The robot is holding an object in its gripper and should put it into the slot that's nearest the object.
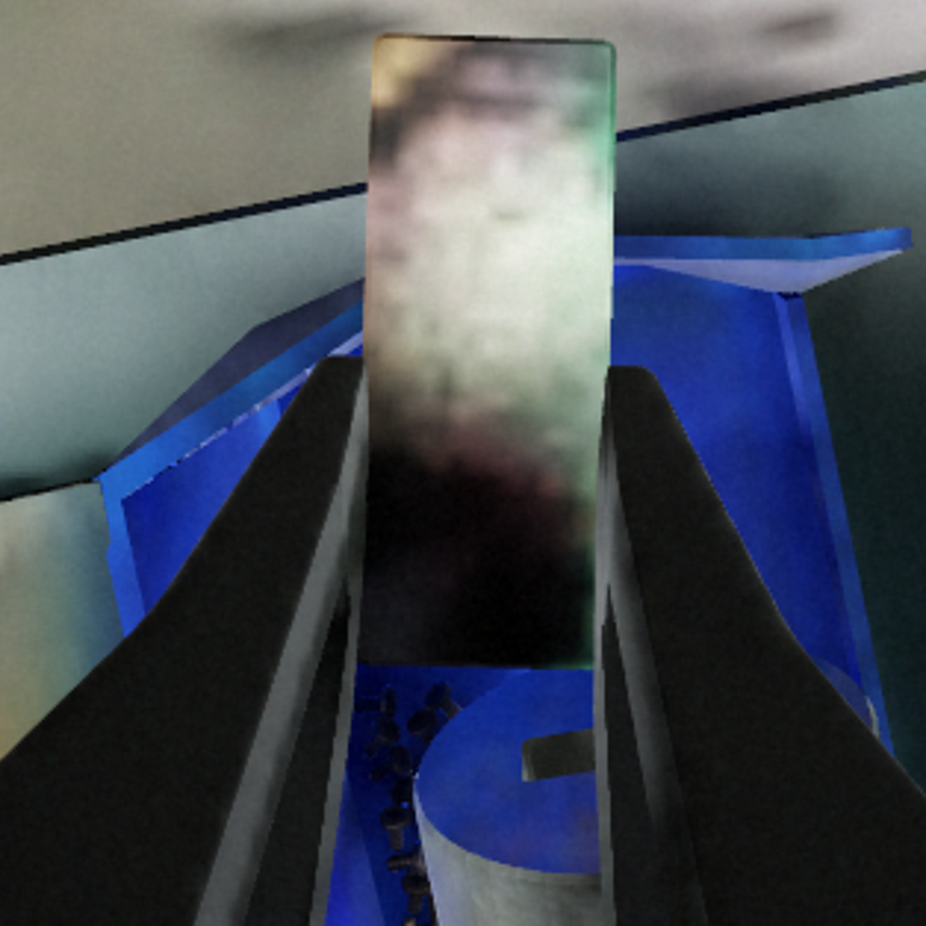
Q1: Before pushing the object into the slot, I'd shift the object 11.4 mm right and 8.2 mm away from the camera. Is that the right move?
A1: No. Tilt the object's rear end 13° left and 11° toward the camera, pivoting on its leading end. Roll it 3° clockwise, as seen from its rear end. Then make that move, and slide it straight in.

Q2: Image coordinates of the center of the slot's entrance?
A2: (641, 740)

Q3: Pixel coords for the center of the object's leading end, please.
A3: (476, 659)

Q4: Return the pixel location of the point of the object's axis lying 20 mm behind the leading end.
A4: (484, 392)

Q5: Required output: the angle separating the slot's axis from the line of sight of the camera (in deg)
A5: 63

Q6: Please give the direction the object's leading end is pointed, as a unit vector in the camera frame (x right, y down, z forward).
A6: [-0.03, 1.00, -0.08]

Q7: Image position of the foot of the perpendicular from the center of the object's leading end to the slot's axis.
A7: (612, 587)

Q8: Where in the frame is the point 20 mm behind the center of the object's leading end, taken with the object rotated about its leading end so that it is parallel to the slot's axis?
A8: (426, 406)

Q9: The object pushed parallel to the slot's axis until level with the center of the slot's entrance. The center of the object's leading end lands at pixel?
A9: (508, 821)

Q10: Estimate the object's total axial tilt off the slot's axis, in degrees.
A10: 17
